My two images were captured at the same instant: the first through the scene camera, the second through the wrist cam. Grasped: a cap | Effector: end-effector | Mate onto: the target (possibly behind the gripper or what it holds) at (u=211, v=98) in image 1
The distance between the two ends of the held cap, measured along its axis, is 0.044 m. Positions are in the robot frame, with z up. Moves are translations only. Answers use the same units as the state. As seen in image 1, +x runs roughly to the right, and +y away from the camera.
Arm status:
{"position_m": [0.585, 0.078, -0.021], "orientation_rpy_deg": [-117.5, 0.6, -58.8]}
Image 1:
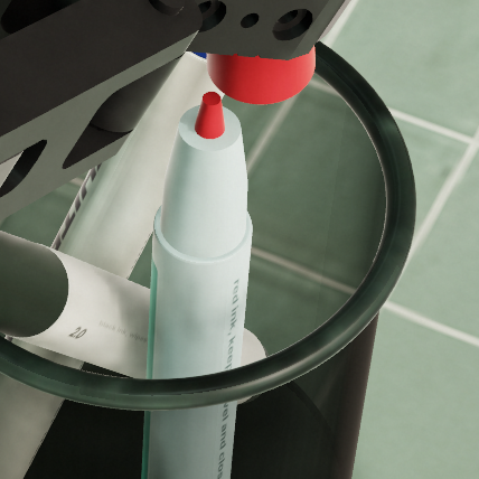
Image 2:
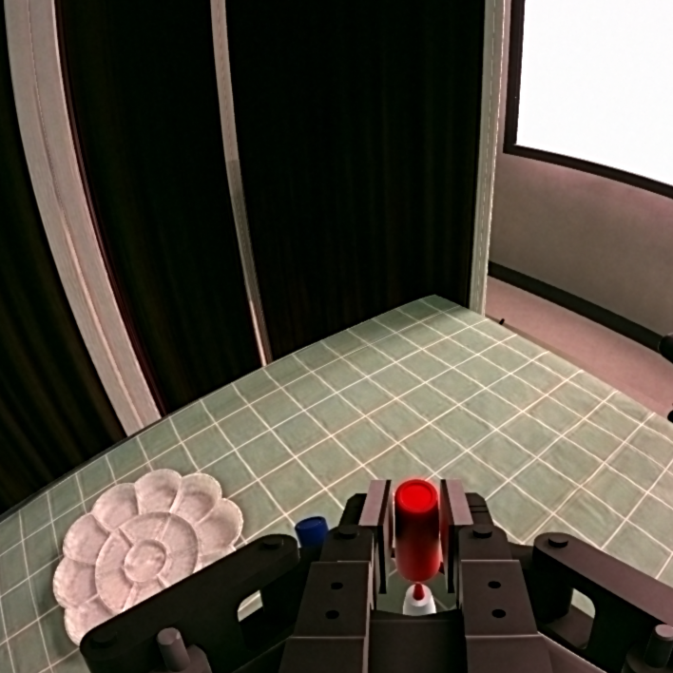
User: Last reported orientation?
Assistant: [-117.5, 0.6, -58.8]
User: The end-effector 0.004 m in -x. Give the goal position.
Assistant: [0.581, 0.078, -0.021]
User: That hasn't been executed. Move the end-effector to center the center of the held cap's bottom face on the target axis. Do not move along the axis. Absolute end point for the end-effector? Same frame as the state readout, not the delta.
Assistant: [0.578, 0.074, -0.021]
